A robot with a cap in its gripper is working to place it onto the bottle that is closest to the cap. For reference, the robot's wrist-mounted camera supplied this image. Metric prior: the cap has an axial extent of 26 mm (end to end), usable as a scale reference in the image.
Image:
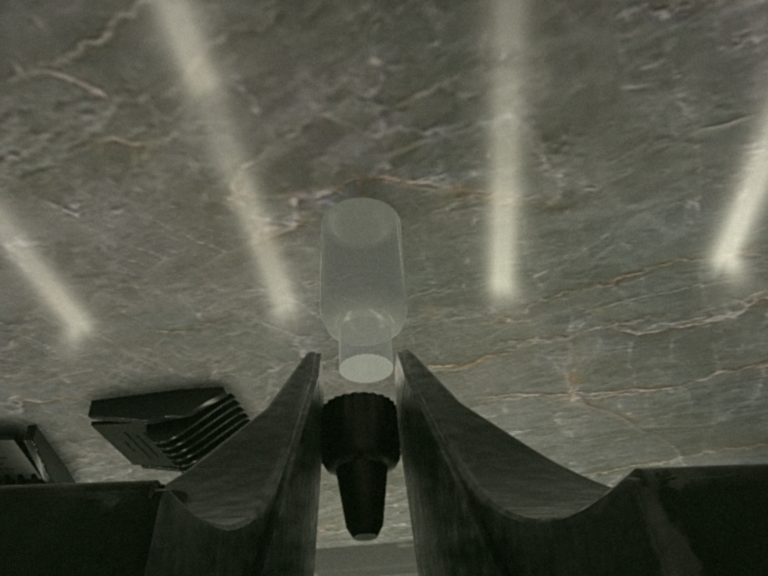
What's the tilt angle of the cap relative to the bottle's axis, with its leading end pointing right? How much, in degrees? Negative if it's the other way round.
-1
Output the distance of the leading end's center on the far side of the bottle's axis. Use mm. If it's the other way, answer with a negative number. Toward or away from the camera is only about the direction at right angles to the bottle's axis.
-3.4
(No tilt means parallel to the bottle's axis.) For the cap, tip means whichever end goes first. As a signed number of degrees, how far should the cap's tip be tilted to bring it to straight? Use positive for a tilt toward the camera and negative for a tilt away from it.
-2°
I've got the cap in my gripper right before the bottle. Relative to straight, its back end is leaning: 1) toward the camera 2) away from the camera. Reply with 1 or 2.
2
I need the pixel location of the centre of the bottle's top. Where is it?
[366, 368]
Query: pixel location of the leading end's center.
[358, 409]
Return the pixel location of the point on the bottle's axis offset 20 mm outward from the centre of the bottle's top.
[369, 455]
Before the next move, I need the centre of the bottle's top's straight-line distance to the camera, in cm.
15.5 cm
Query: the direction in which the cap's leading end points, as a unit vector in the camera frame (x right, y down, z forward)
[-0.07, -0.81, 0.59]
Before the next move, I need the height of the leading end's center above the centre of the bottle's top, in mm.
11.5 mm
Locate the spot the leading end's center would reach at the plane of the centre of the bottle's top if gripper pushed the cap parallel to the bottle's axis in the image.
[357, 360]
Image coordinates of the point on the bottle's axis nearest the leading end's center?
[367, 417]
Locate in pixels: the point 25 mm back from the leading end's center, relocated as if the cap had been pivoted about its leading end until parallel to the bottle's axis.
[361, 533]
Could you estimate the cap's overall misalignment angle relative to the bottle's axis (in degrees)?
3°
